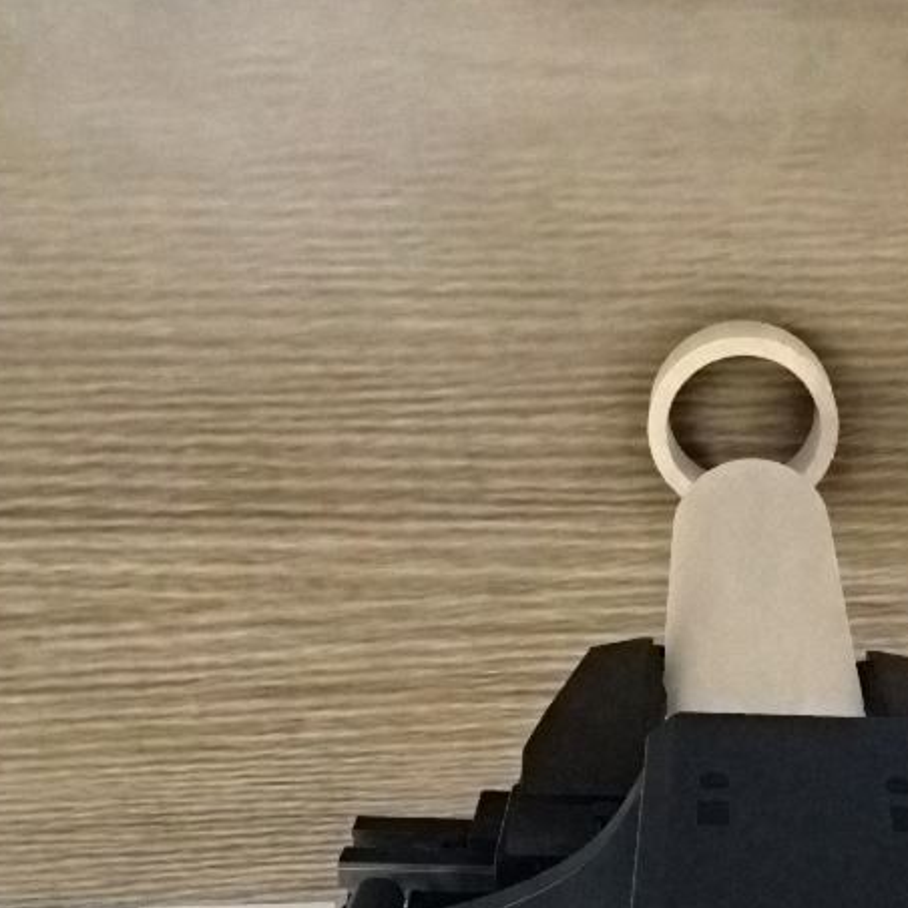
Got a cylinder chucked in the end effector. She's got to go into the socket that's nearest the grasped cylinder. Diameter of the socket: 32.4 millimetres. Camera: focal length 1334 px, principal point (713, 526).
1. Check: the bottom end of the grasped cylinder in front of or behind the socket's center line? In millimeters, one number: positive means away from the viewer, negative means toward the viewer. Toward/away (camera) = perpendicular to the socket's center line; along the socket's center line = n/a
5.4
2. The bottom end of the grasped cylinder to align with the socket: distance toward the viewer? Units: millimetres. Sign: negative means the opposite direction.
5.4
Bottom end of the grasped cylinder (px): (751, 531)
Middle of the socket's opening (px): (743, 430)
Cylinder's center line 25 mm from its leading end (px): (754, 591)
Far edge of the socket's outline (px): (749, 501)
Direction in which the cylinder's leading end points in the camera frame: [0.00, -0.40, 0.92]
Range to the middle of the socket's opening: 28.6 cm
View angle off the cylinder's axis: 24°
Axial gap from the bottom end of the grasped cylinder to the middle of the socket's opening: 42.7 mm
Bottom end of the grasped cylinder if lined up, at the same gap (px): (749, 504)
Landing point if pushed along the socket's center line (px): (744, 454)
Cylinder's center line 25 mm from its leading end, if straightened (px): (756, 589)
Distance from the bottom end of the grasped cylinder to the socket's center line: 5.4 mm
